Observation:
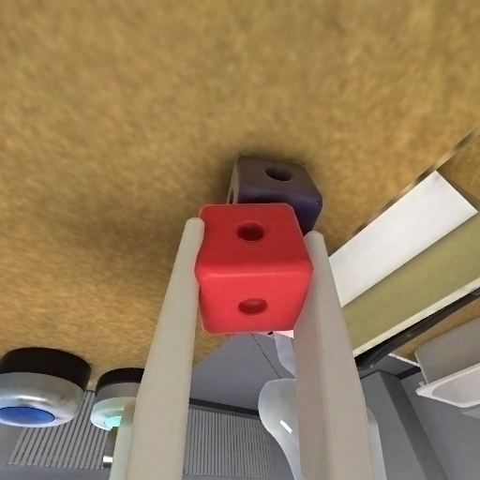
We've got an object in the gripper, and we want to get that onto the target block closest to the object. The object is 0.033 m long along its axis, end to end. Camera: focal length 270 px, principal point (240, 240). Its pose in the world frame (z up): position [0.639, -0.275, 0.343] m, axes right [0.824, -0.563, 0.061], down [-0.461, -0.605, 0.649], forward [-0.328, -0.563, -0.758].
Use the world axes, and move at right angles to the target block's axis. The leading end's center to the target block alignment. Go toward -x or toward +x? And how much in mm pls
+x, 9 mm

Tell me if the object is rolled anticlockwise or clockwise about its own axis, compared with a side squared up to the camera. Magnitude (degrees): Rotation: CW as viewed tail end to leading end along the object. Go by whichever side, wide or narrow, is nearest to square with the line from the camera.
clockwise, 6.4°

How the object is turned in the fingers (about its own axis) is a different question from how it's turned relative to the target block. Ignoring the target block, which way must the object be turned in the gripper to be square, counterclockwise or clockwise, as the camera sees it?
It must be turned clockwise in the gripper.

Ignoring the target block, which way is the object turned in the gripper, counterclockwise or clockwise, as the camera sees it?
It's turned counterclockwise in the gripper.

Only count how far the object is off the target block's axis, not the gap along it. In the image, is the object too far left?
Yes

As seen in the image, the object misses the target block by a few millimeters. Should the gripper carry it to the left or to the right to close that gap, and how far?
To the right, 12 mm

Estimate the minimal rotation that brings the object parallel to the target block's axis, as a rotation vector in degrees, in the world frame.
[-1, 1, 0]

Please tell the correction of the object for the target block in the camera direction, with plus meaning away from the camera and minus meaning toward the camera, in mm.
+3 mm

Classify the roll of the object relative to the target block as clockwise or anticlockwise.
anticlockwise

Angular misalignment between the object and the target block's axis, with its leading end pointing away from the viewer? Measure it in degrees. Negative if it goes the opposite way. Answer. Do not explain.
-1.0

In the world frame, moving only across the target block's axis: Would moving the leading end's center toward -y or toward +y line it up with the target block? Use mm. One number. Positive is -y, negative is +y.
7

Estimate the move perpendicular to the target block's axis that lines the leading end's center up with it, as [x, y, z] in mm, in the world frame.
[9.4, -7.4, 0.0]

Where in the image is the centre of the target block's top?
(273, 230)

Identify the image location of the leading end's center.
(245, 236)

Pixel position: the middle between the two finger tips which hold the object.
(251, 235)

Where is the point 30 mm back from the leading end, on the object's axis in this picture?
(252, 298)

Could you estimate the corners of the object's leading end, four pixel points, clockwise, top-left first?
(200, 202), (291, 200), (281, 263), (206, 265)

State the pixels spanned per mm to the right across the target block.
2.5

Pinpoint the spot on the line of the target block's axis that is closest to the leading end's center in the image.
(274, 236)

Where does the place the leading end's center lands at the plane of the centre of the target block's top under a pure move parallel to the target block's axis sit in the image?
(244, 230)
